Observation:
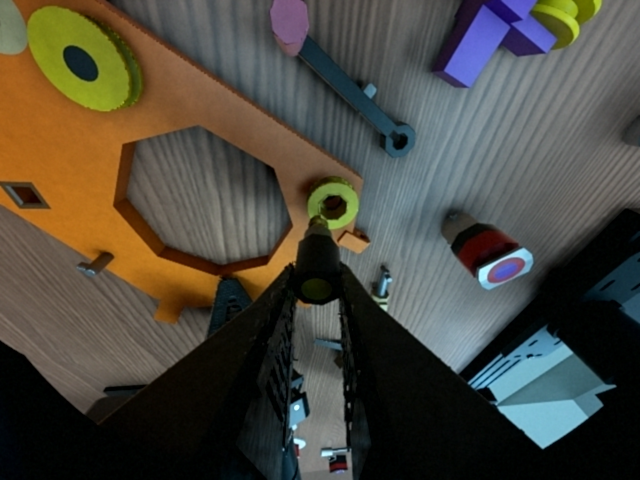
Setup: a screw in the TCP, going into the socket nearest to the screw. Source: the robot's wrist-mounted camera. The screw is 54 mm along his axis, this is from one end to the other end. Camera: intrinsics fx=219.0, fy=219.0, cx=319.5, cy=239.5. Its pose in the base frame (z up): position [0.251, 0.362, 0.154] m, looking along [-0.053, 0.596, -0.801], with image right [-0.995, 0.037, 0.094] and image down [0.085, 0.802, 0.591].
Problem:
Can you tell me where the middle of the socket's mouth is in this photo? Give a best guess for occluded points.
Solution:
(333, 207)
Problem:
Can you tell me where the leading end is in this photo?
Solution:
(318, 222)
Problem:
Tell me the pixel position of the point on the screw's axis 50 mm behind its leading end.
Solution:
(316, 283)
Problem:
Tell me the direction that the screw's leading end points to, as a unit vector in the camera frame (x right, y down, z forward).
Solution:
[0.01, -0.58, 0.81]
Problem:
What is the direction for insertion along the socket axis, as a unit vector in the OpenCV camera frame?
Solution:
[-0.09, -0.59, 0.80]
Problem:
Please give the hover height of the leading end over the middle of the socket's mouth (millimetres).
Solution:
12.4 mm
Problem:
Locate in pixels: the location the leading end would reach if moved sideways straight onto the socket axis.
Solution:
(336, 217)
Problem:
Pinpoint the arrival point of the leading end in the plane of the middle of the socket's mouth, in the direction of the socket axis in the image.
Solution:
(316, 212)
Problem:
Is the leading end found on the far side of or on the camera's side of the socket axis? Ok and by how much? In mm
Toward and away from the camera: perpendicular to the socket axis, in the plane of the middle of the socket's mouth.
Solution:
Far side, 0.5 mm
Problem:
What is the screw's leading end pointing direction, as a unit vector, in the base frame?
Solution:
[-0.10, 0.02, -0.99]
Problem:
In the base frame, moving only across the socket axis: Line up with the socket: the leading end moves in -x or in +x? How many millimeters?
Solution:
-x, 10.8 mm
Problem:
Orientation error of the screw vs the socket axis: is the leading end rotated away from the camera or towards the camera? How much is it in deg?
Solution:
Away, 2.0°
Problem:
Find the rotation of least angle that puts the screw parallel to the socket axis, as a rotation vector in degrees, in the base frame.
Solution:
[-1, -6, 0]
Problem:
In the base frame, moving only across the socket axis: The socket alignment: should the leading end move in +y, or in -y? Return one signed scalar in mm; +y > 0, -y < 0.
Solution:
-2.4
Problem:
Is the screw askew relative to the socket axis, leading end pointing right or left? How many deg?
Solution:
Right, 5.5°
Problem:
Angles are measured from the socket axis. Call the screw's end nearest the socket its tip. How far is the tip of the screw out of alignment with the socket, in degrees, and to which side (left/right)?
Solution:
5.5 degrees, right
